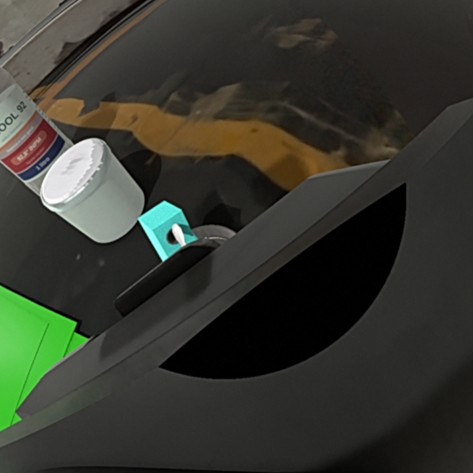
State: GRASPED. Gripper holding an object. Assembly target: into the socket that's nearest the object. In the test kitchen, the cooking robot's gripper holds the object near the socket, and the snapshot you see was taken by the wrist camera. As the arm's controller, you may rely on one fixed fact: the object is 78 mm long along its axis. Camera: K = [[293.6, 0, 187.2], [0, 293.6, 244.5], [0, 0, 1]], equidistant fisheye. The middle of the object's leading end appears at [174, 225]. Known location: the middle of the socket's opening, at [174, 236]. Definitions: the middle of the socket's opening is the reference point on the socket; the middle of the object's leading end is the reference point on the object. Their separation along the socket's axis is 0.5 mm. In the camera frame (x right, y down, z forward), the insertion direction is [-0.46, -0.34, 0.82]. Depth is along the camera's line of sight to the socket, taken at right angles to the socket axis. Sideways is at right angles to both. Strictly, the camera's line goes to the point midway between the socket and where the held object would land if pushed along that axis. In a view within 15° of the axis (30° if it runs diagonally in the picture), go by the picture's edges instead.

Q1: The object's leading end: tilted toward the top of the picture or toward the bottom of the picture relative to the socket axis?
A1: Up
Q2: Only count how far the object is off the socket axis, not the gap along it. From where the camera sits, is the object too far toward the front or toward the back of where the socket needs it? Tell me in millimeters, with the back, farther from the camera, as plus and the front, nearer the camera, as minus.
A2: -4.4 mm
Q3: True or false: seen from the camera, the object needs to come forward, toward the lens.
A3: False
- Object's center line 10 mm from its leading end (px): [179, 235]
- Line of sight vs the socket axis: 32°
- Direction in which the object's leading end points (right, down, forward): [-0.29, -0.60, 0.74]
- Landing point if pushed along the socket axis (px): [174, 225]
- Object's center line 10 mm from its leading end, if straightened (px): [182, 230]
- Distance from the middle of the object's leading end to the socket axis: 6.5 mm
